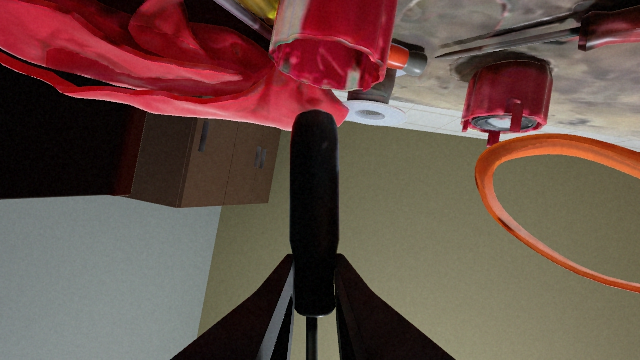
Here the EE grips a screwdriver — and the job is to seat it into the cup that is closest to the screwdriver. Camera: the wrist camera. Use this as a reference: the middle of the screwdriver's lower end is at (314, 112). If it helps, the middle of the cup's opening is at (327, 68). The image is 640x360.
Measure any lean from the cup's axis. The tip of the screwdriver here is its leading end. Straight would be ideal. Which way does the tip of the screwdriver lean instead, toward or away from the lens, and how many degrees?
Away from the lens, 5.8°
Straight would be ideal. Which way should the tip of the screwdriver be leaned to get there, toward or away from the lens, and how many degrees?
Toward the lens, 5.8°
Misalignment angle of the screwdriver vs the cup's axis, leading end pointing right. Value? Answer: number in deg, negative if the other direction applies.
-9.9
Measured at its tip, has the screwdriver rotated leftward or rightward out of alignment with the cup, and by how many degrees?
Leftward, 9.9°
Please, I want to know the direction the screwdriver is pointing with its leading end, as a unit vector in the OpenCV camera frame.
[0.00, -0.99, 0.12]
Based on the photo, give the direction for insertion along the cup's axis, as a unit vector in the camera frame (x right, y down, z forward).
[0.17, -0.98, 0.03]
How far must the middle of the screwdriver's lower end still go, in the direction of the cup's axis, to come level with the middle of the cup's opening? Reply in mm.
20.0 mm
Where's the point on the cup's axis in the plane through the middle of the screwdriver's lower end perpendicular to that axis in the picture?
(318, 113)
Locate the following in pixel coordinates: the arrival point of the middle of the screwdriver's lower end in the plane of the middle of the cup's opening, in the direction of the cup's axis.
(322, 67)
